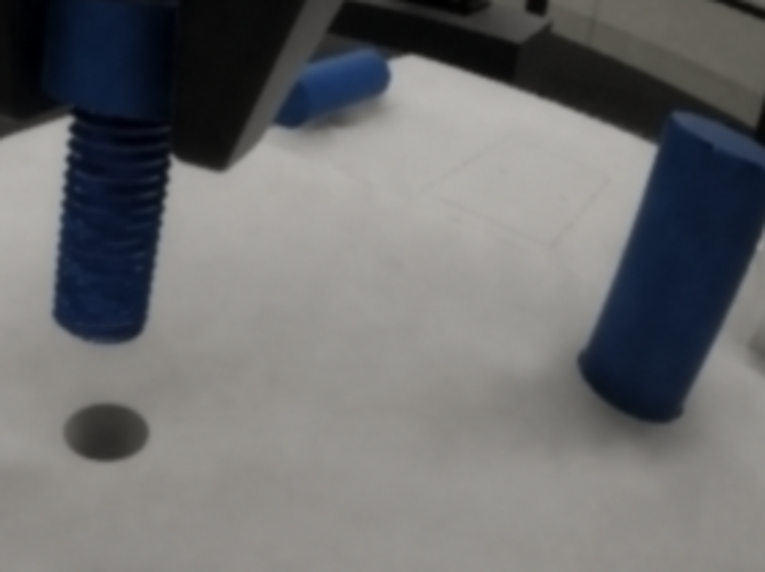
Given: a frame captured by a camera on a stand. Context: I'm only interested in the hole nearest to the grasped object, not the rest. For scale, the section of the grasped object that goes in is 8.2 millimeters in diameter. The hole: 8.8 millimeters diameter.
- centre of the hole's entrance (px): (106, 430)
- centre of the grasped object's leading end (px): (99, 320)
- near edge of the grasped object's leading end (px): (99, 346)
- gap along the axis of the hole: 17 mm
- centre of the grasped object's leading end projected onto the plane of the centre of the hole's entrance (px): (99, 462)
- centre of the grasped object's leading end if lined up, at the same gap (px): (106, 291)
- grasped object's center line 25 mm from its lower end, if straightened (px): (95, 35)
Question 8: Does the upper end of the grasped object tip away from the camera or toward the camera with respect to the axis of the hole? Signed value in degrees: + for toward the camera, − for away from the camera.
-2
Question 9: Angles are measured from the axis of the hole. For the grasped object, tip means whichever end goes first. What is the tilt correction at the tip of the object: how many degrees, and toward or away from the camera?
2° away from the camera
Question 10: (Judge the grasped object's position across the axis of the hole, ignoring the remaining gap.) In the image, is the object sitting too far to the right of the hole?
No
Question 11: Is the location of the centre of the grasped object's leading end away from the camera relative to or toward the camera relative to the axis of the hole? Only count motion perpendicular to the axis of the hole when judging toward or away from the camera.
toward
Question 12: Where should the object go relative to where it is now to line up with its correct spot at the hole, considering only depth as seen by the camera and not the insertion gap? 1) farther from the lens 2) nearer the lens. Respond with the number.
1
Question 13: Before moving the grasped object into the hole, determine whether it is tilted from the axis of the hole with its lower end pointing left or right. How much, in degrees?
left, 6 degrees
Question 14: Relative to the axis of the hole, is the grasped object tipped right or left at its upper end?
right
